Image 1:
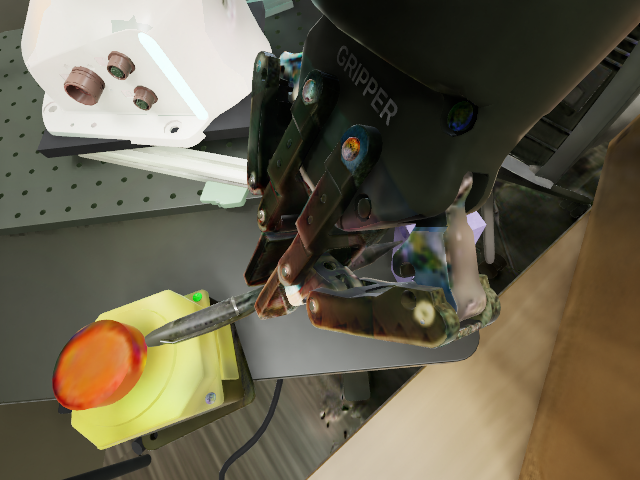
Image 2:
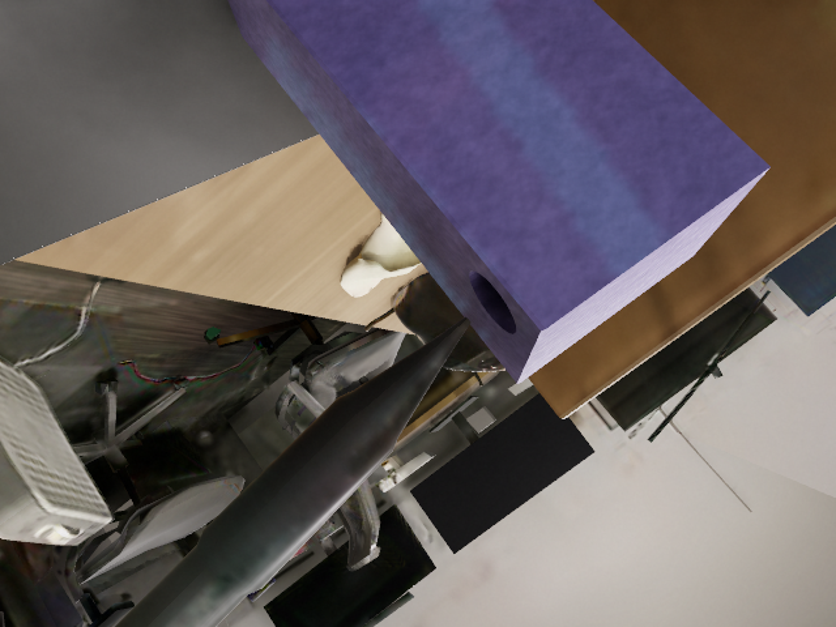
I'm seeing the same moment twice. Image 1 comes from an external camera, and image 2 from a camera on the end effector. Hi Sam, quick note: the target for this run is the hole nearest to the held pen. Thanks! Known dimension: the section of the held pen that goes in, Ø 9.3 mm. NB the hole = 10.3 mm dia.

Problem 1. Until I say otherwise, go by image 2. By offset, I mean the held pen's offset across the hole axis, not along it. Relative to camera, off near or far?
Far
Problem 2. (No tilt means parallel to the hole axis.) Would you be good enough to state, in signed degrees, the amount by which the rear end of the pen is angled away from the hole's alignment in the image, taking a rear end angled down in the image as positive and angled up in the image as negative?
+10°
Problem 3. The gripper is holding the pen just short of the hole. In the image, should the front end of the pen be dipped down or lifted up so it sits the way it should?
down
